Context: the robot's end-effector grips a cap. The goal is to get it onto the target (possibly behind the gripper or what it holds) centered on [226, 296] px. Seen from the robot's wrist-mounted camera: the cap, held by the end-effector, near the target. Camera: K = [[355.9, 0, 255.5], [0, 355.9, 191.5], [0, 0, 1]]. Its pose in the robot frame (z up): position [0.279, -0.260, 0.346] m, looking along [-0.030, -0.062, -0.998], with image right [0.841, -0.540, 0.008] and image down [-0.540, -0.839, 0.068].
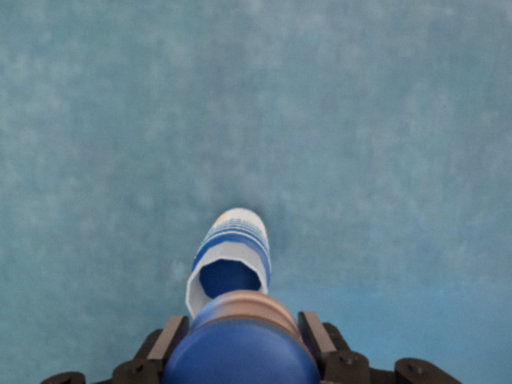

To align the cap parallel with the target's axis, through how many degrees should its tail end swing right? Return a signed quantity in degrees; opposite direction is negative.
1
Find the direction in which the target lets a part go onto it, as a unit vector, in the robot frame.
[0.00, 0.00, -1.00]
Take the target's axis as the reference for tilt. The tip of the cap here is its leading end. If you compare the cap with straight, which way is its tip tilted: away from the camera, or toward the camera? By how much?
Away from the camera, 5 degrees
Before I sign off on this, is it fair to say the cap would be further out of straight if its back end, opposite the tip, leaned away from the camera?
No
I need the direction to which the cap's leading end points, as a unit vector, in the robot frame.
[-0.04, -0.07, -1.00]
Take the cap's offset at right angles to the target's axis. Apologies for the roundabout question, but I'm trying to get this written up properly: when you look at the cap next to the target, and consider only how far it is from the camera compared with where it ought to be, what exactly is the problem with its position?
It's too far from the camera
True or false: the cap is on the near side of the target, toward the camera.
False
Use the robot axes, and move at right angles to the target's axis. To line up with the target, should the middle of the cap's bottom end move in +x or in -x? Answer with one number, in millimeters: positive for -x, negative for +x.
3.0
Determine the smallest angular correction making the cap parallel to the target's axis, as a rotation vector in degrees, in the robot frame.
[4, -2, 0]
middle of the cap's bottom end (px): [244, 348]
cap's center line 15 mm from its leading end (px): [243, 366]
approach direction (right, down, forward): [-0.01, -0.07, 1.00]
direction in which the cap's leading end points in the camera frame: [0.00, 0.02, 1.00]
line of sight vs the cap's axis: 23°
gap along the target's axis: 33.0 mm
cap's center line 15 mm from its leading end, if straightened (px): [243, 369]
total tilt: 5°
